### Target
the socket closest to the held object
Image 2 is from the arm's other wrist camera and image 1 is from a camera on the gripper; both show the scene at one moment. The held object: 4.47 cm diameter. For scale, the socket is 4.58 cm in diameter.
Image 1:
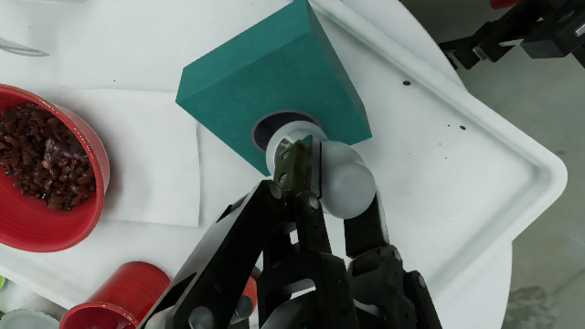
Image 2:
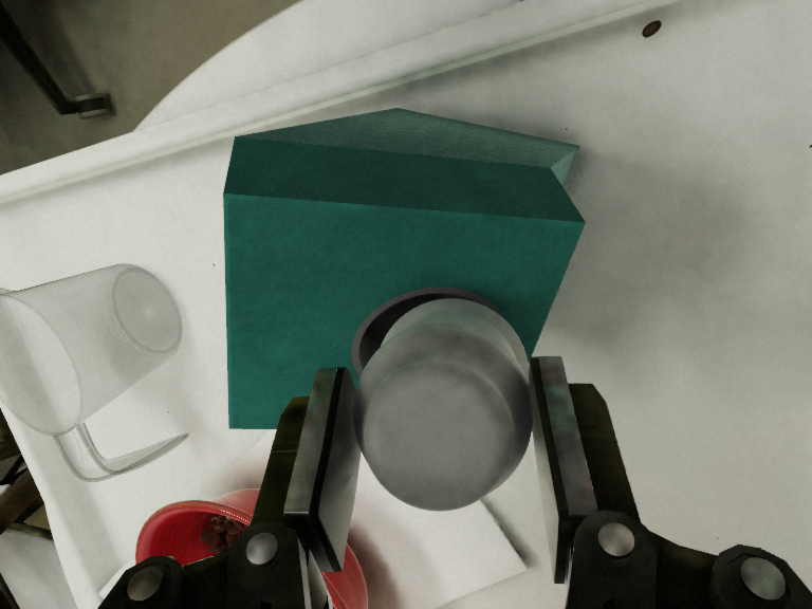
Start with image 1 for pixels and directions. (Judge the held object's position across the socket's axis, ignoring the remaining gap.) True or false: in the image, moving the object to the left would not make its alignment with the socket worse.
True
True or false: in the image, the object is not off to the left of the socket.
True
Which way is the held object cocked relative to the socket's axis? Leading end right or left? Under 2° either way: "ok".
Left
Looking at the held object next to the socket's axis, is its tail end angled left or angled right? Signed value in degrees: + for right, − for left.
20
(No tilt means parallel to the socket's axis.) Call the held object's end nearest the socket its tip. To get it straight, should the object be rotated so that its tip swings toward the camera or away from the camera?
Toward the camera
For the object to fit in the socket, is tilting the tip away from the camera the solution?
No
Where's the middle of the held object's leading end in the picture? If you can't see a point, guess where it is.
x=297, y=153
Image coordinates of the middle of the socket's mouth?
x=287, y=135
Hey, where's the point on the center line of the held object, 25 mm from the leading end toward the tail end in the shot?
x=313, y=165
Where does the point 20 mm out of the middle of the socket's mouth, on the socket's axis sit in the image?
x=288, y=158
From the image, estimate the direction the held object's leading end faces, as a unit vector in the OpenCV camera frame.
[-0.36, -0.30, 0.88]
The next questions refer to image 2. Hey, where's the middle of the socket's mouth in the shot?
x=430, y=349
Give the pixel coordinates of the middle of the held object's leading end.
x=451, y=373
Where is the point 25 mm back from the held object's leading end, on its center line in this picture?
x=447, y=391
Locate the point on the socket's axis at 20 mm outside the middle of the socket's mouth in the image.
x=440, y=395
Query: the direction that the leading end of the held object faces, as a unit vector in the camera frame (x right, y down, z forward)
[0.12, -0.06, 0.99]
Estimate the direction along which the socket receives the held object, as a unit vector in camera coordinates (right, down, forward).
[-0.12, -0.64, 0.76]
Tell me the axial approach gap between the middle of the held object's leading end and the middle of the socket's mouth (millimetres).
16.6
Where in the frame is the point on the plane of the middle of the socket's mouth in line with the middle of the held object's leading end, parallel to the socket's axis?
x=442, y=335
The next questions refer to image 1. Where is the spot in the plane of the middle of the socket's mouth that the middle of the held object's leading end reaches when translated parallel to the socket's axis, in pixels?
x=296, y=135
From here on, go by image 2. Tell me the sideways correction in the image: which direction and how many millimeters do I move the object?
Left, 4.6 mm
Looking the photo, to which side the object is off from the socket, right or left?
Right
